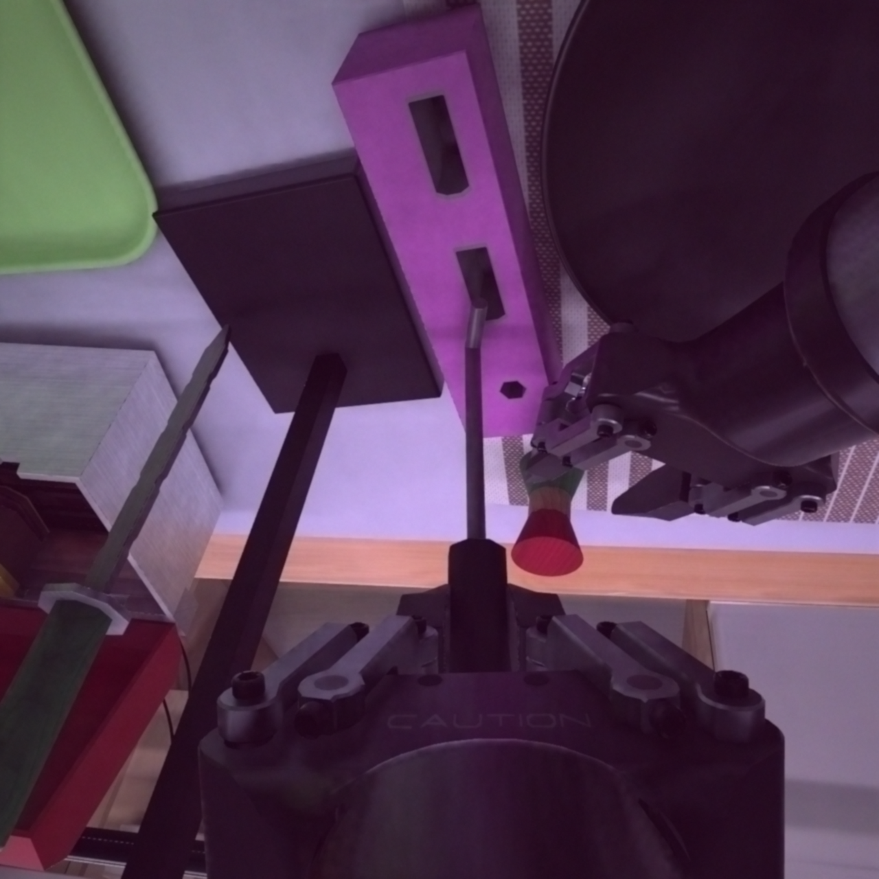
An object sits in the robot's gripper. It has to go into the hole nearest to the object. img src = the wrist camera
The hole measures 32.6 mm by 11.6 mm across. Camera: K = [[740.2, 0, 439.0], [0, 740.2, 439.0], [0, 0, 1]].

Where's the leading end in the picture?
[475, 322]
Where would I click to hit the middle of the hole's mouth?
[481, 286]
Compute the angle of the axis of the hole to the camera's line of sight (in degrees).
37 degrees
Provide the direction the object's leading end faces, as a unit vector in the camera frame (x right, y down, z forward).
[0.01, -0.82, 0.57]
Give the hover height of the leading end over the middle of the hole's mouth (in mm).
6 mm
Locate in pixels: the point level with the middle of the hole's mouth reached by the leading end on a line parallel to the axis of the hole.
[477, 313]
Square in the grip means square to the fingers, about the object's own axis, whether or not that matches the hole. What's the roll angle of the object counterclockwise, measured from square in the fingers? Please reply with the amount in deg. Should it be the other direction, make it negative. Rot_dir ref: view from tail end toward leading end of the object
-6
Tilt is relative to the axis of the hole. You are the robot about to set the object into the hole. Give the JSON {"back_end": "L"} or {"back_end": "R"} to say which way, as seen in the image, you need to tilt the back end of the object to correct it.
{"back_end": "L"}
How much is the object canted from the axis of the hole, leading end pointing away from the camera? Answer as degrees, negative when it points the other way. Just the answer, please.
-6
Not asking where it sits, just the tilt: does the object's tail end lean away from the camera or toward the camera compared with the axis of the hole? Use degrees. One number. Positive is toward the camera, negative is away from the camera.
-6
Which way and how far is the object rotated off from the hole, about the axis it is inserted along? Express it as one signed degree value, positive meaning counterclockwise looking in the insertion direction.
-21°
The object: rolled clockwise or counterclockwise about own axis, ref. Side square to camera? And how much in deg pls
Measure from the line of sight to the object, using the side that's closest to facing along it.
Clockwise, 7 degrees
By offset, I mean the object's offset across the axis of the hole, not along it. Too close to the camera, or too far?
Too far.
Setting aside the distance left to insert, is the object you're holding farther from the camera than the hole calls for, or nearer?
Farther
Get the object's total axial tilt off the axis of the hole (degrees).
10 degrees
